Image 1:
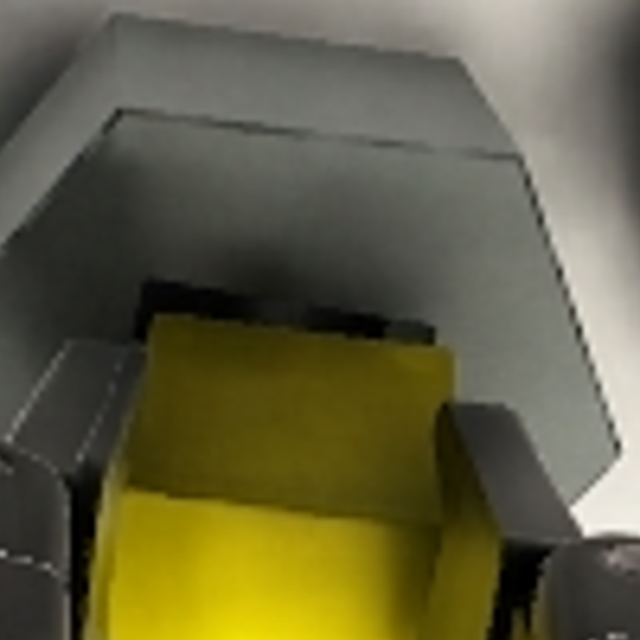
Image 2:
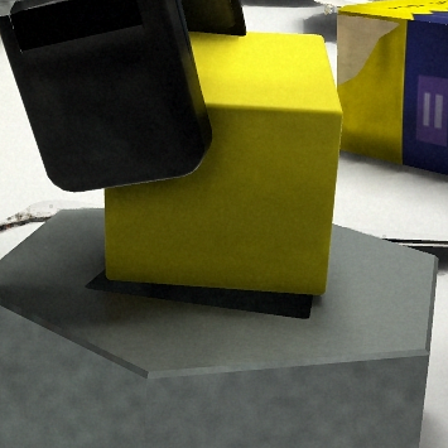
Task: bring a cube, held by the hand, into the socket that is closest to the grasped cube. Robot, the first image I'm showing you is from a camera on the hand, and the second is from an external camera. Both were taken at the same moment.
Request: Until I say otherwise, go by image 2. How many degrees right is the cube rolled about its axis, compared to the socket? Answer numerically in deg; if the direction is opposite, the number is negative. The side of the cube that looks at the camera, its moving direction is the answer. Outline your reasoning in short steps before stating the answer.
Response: Across its leading end, its midline runs from [120, 232] to [322, 246]
Matched to the socket, that would run from [123, 224] to [321, 254]
So it's rolled about 9° right
=> 9
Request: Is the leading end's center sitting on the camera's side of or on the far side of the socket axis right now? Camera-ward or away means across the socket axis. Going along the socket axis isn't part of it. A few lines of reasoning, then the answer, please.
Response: Image 2: leading end at [220, 239], socket at [215, 268]
Image 1: leading end at [302, 460], socket at [267, 436]
Let g be the gap along the axis, d the offset away from image 2's camera, and s the offset to the right in image 2
s ≈ 0.6 mm
In image 2 it looks 4.5 mm out along the axis: 0.93 g + 0.36 d = 4.5
In image 1 it looks 2.8 mm across the axis (right is positive): 0.99 d - 0.13 s = 2.8
Solving: g = 3.7 mm, d = 2.9 mm
=> Far side
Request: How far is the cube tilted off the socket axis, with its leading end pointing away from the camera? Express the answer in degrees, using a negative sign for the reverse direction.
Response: 12
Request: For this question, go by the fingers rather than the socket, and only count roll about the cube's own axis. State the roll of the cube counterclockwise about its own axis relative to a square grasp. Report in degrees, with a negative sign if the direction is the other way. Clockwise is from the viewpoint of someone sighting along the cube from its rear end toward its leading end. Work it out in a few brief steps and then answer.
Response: Across its leading end, its midline runs from [120, 232] to [322, 246]
Square in the fingers, that would run from [123, 225] to [322, 253]
So it's rolled about 8° counterclockwise
=> 8
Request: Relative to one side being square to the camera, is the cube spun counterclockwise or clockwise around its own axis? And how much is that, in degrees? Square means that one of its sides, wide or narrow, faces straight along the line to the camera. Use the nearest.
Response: Clockwise, 3°
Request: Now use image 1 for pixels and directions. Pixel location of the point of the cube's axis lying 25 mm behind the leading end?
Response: [277, 623]
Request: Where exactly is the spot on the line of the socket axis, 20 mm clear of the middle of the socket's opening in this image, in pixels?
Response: [292, 560]
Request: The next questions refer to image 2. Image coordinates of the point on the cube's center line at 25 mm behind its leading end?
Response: [226, 88]
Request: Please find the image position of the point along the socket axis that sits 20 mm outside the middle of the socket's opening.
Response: [222, 140]
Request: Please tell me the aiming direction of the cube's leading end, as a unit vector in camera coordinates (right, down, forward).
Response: [0.00, 0.88, 0.48]
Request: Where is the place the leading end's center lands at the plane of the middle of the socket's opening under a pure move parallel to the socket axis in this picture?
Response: [219, 262]
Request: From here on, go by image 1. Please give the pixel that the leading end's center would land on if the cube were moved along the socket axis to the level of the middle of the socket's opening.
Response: [297, 439]
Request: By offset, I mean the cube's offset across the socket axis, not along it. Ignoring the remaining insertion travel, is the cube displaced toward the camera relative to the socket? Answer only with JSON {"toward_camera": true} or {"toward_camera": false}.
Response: {"toward_camera": false}
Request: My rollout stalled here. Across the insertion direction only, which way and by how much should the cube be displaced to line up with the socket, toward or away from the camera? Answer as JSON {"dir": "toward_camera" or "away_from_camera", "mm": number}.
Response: {"dir": "toward_camera", "mm": 1.0}
